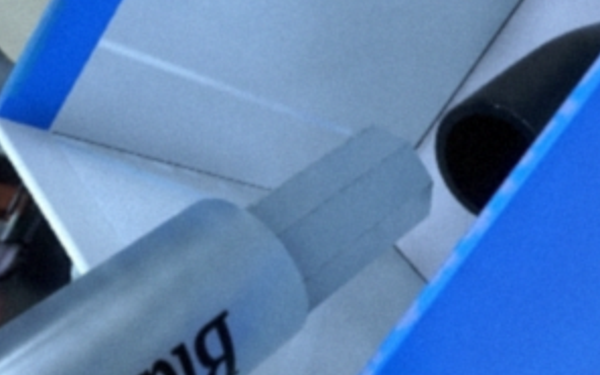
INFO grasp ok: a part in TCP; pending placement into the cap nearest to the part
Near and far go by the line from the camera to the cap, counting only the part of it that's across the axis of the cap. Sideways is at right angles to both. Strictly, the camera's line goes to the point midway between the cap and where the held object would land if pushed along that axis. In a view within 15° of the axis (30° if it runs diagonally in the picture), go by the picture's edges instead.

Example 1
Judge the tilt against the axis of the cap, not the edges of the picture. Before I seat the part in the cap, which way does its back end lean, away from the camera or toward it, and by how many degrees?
Away from the camera, by 3 degrees.

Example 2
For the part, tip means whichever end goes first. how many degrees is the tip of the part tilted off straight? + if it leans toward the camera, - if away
+3°

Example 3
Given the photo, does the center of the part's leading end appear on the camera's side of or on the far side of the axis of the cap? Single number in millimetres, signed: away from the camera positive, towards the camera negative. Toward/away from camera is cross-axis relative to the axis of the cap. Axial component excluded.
1.8
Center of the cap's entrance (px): (492, 166)
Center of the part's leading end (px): (389, 176)
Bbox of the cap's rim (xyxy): [444, 113, 541, 216]
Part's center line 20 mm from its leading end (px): (298, 244)
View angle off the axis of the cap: 41°
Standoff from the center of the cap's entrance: 17.0 mm
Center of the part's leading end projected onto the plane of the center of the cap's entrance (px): (451, 129)
